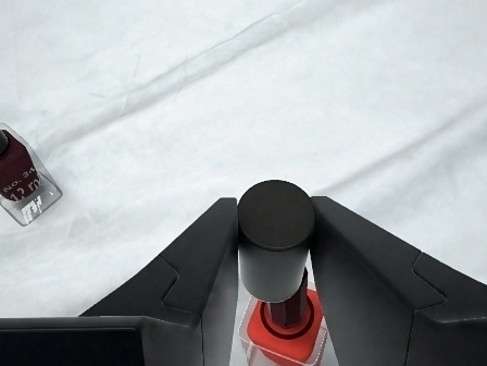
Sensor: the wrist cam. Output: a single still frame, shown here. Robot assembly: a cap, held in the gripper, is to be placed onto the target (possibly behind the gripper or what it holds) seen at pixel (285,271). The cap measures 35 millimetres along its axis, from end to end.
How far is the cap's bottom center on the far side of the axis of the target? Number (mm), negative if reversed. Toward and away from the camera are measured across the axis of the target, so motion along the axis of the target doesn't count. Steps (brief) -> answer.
Bottom at [271, 272], target at [285, 271]
Gap along the axis ≈ 6.2 mm
Pushed straight on, it lands at [272, 281]
Its miss has a component of 9.8 px toward the camera
Scale that way ≈ 3.34 px/mm
Offset = 9.8 / 3.34 = 2.9 mm
Answer: -2.9
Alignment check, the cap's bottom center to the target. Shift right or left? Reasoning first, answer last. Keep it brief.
Bottom at [271, 272], target at [285, 271]
Gap along the axis ≈ 6.2 mm
Pushed straight on, it lands at [272, 281]
Its miss has a component of 14.0 px left
Scale that way ≈ 3.54 px/mm
Offset = 14.0 / 3.54 = 4.0 mm
Answer: Right
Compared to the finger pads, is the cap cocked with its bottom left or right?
Right
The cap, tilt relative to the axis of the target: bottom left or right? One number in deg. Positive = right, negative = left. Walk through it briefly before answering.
Bottom at [271, 272]
30 mm back along its center line: [275, 222]
If it were straight, that would be at [265, 213]
The difference has a component of 9.0 px right
At about 4.56 px/mm, that's 9.0 / 4.56 = 2.0 mm
Its rear end leans asin(2.0 / 30) = 4° that way, so its bottom points left
Answer: -4
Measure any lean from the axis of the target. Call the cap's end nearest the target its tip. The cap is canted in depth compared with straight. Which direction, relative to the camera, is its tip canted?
Away from the camera
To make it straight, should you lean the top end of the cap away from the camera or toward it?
away
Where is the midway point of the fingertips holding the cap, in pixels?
[266, 218]
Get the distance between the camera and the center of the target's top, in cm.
13.6 cm
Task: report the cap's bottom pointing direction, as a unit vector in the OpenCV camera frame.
[0.04, 0.57, 0.82]
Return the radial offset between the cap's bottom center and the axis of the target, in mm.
4.9 mm
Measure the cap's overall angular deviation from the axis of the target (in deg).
6 degrees
